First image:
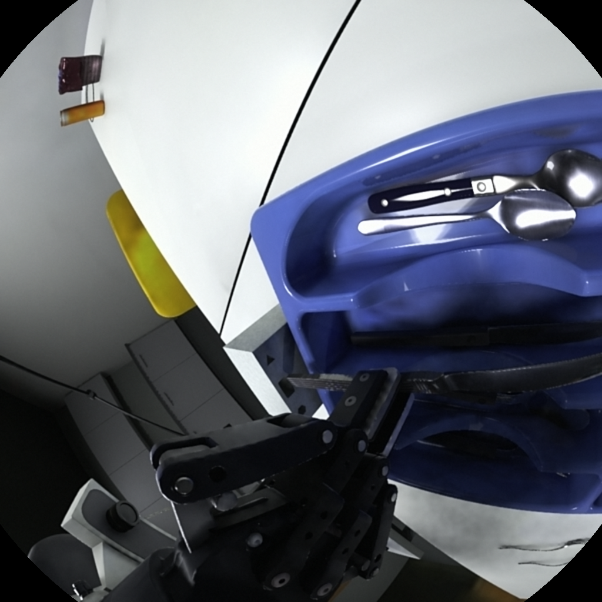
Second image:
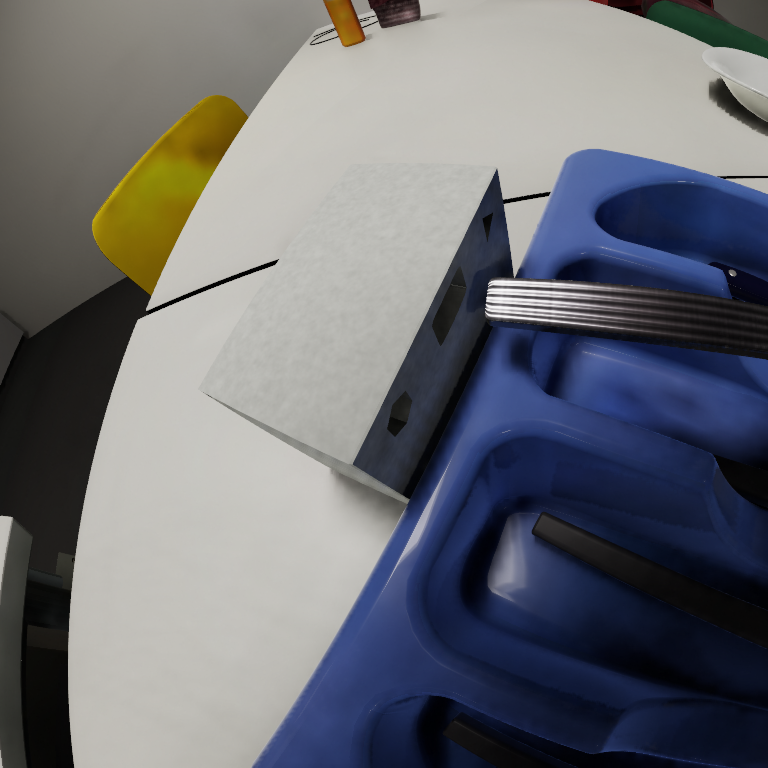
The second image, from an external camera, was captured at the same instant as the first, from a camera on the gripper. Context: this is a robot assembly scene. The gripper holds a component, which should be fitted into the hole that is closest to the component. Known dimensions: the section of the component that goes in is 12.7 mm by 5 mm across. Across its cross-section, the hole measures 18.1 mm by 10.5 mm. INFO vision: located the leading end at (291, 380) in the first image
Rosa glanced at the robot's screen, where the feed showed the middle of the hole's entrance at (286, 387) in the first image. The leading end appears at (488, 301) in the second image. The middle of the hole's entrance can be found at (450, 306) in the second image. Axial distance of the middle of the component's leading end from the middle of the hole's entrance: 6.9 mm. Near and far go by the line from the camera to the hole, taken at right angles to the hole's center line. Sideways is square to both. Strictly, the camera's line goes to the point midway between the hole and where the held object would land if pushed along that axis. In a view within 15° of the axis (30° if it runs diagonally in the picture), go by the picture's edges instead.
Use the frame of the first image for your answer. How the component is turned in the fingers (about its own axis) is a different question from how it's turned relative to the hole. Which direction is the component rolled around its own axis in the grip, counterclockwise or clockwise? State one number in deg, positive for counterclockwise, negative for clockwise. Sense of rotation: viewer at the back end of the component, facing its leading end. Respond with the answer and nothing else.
5
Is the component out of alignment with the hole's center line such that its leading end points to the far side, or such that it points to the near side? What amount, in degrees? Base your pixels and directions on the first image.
8 deg to the far side
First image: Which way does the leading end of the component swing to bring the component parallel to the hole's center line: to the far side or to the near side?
near side
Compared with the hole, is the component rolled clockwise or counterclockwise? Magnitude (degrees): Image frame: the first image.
10 deg counterclockwise
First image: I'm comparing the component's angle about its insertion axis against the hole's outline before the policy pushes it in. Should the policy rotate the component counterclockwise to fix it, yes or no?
No.
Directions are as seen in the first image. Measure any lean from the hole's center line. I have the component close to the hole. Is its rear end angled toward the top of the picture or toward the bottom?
Top
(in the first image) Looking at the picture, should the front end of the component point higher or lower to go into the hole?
higher
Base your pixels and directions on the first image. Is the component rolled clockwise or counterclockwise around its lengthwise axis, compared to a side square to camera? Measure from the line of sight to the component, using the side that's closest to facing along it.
clockwise
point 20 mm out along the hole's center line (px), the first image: (303, 391)
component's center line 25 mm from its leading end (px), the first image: (311, 381)
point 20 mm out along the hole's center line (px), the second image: (532, 324)
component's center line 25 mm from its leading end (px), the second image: (590, 309)
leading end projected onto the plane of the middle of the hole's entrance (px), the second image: (462, 295)
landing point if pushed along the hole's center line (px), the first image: (286, 378)
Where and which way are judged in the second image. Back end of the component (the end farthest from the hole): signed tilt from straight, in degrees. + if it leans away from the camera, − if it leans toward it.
4°
